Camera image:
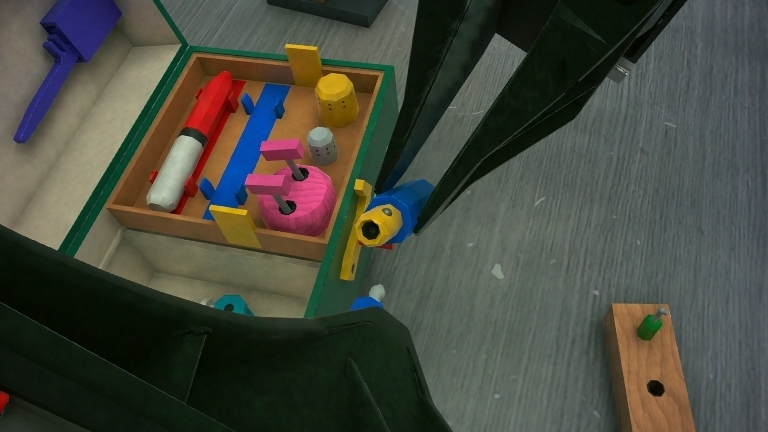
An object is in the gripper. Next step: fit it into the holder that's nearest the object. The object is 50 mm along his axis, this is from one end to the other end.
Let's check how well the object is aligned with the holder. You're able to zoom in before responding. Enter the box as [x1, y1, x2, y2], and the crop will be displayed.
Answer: [330, 190, 480, 340]
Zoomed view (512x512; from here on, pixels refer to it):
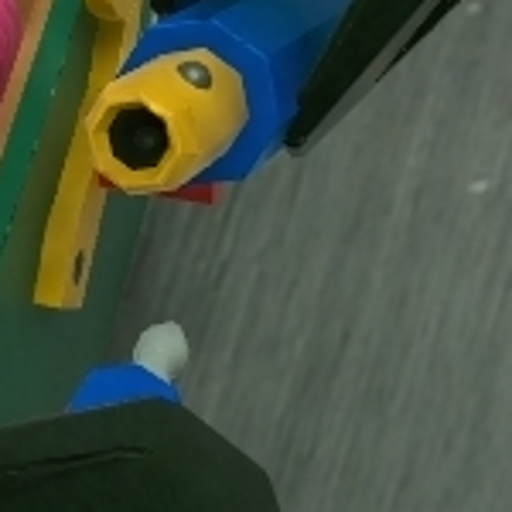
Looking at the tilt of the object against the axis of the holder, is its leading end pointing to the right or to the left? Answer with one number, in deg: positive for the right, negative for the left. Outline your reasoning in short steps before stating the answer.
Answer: Leading end at (172, 330)
10 mm back along its center line: (147, 378)
If it were straight, that would be at (133, 371)
The difference has a component of 14.5 px to the right
At about 11.51 px/mm, that's 14.5 / 11.51 = 1.3 mm
Its back end leans asin(1.3 / 10) = 7° that way, so its leading end points to the left
=> -7
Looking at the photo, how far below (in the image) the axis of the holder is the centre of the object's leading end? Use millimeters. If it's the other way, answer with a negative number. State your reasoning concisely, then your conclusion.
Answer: Leading end at (172, 330), holder at (132, 141)
Gap along the axis ≈ 15.0 mm
Pushed straight in, it lands at (224, 276)
Its miss has a component of 125.9 px toward the bottom of the picture
Scale that way ≈ 10.2 px/mm
Offset = 125.9 / 10.2 = 12.3 mm
=> 12.3
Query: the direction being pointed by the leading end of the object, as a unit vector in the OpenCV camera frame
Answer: [0.20, -0.29, 0.94]
